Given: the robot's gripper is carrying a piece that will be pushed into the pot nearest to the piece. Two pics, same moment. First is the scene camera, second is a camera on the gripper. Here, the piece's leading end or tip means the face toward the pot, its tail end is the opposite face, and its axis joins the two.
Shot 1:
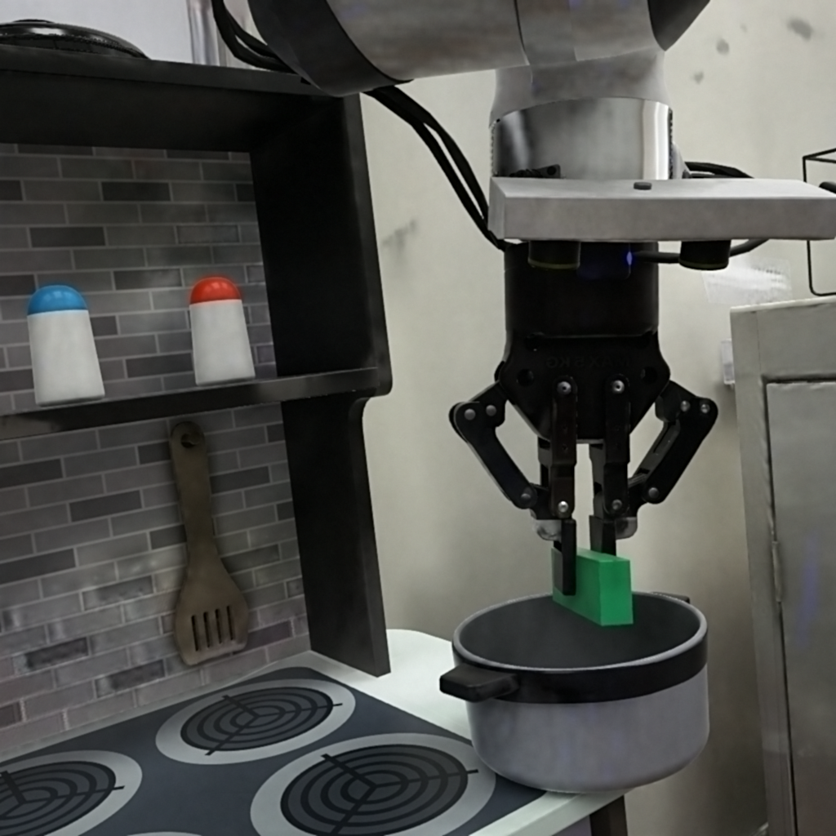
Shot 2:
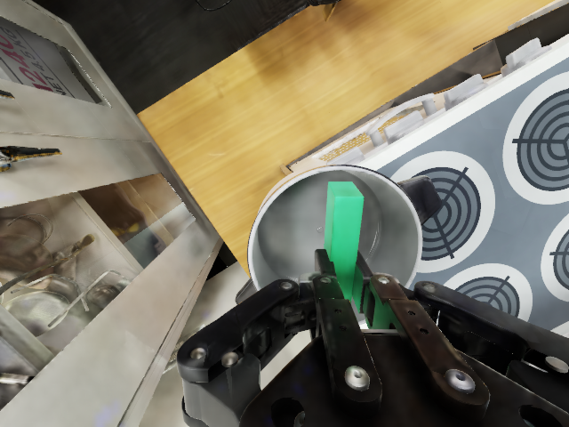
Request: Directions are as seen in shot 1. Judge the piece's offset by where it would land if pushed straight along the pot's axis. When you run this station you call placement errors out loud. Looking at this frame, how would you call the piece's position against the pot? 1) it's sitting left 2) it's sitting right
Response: 2

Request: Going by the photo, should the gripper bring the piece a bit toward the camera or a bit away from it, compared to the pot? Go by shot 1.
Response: A bit away from the camera, 8 mm.

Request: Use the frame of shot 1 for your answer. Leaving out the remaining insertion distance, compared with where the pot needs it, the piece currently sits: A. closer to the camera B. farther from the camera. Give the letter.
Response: A

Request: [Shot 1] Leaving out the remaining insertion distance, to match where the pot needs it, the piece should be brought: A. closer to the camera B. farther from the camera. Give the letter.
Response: B

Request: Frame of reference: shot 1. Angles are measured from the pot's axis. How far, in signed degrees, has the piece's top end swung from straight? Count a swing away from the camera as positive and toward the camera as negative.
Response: +9.2°

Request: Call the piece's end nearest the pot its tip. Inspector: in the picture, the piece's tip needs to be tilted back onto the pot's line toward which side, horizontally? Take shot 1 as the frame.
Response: Right

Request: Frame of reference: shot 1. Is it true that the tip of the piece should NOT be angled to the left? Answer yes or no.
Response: yes

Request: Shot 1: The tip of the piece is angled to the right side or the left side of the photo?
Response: It is angled to the left side.
